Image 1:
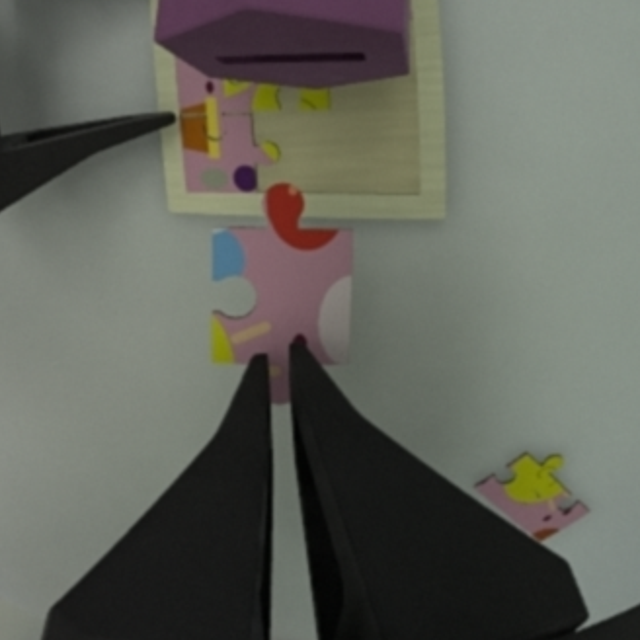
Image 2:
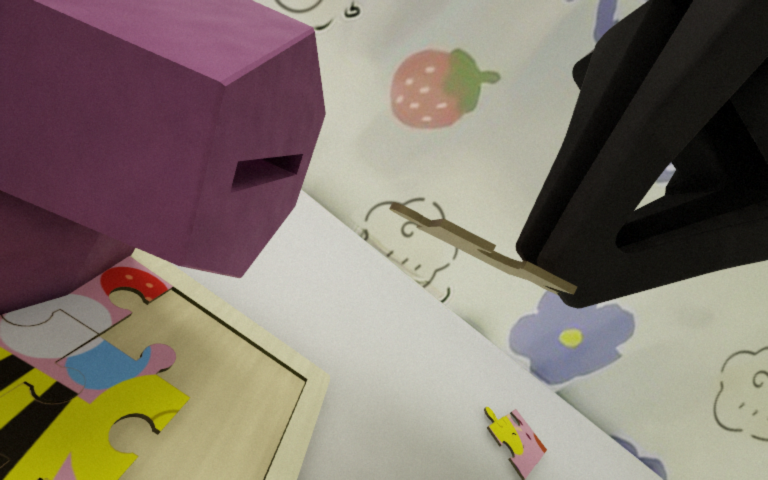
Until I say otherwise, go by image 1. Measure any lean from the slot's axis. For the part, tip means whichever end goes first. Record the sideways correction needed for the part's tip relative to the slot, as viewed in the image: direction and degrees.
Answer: Right, 4°
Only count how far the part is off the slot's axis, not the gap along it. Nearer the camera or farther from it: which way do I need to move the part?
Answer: Farther from it.
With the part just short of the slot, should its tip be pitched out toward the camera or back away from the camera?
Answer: Back away from the camera
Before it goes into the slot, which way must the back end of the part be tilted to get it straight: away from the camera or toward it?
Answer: The back end must be tilted 3° toward the camera.
